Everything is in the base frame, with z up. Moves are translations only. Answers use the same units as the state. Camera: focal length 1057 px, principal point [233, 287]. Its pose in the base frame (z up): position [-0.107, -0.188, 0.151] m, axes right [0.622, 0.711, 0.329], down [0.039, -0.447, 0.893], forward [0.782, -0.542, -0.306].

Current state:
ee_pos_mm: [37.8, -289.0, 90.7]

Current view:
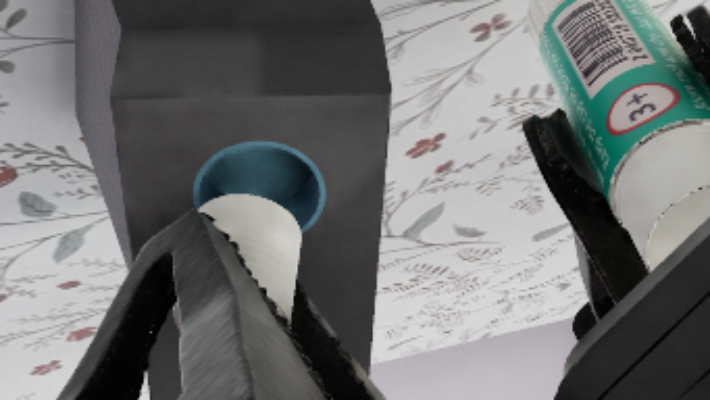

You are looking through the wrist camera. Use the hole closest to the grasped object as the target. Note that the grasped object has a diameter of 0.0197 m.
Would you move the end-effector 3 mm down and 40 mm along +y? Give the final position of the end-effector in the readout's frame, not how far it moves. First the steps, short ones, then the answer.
Now at [37.8, -289.0, 90.7]
Move by [0.0, 40.0, -3.0]
x: 37.8 + 0.0 = 37.8
y: -289.0 + 40.0 = -249.0
z: 90.7 - 3.0 = 87.7
Answer: [37.8, -249.0, 87.7]

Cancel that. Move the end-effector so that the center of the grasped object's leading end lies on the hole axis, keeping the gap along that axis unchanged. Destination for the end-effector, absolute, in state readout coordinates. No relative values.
[41.9, -290.6, 93.6]
